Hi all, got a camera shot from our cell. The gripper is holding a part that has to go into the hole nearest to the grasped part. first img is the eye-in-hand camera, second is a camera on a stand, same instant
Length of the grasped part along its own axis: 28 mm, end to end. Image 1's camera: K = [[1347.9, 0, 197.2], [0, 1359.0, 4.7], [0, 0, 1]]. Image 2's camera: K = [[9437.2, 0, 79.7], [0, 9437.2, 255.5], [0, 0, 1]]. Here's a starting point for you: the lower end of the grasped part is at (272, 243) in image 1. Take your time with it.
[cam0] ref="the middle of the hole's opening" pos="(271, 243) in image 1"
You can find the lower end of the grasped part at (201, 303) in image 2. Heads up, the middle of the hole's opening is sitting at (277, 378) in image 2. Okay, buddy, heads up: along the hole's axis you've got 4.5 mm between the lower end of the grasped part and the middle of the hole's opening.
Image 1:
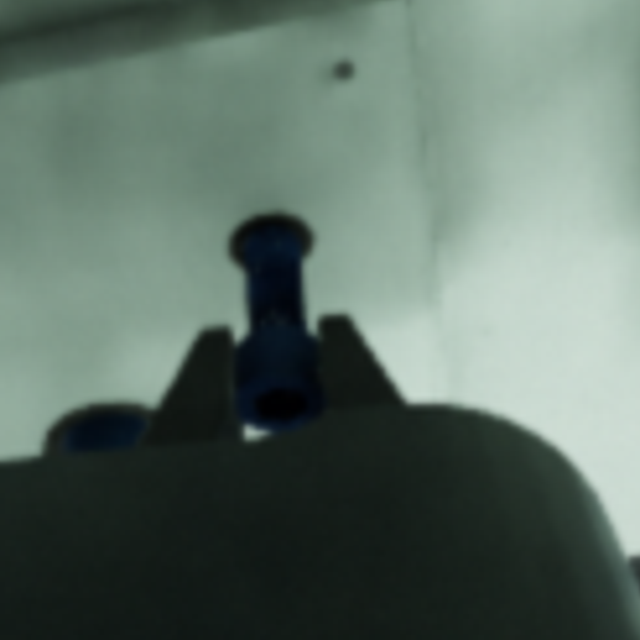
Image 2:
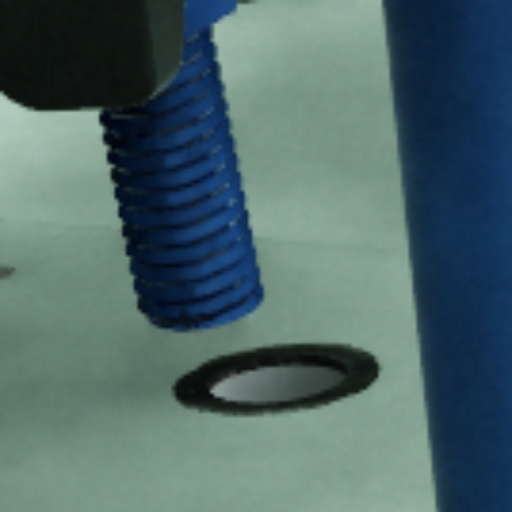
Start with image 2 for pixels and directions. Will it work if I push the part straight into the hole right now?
No. Swing the part's back end 4 degrees to the right and 6 degrees away from the viewer, pivoting on its leading end. Shift the part 4.1 mm to the right and 2.4 mm toward the viewer. Then guide it straight in.
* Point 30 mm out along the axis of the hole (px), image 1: (311, 410)
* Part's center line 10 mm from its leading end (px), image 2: (172, 157)
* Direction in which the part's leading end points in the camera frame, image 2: [0.18, 0.89, 0.41]
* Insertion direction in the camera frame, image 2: [0.11, 0.94, 0.31]
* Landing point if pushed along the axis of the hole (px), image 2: (209, 372)
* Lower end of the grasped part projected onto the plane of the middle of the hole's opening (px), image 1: (266, 220)
